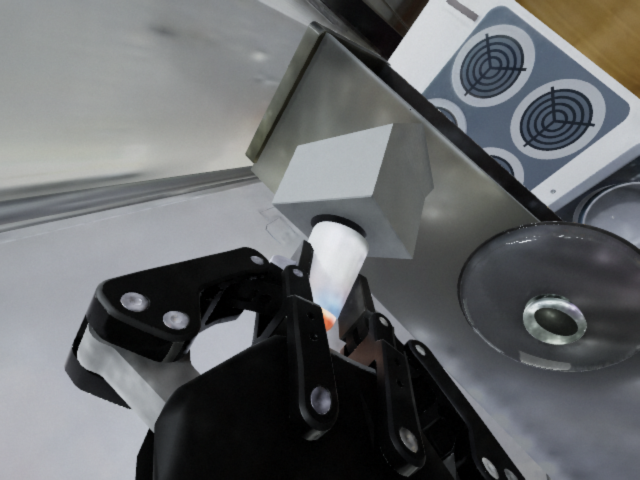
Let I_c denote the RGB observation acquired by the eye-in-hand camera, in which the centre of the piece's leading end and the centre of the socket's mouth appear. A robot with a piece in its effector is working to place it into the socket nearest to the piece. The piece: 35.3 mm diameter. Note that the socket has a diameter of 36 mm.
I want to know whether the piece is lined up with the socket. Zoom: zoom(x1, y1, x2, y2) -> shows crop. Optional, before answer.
zoom(260, 170, 400, 310)
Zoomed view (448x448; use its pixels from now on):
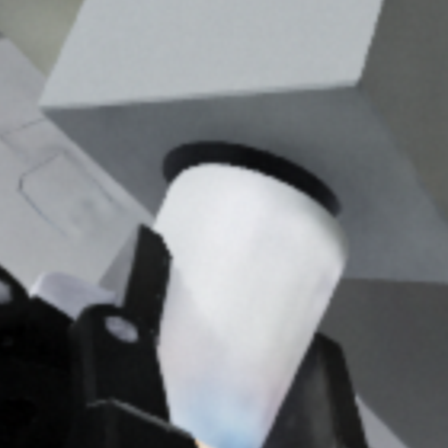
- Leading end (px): (260, 218)
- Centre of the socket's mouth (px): (250, 193)
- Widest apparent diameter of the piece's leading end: 188 px
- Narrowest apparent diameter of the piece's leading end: 81 px
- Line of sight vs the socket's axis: 64 deg
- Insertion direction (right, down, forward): [0.31, -0.87, 0.39]
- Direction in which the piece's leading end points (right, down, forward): [0.39, -0.83, 0.40]
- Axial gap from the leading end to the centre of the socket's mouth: 5.9 mm
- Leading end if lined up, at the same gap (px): (241, 220)
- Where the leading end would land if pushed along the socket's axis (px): (269, 191)
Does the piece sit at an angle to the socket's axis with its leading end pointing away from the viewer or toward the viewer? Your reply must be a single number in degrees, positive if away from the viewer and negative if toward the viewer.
1
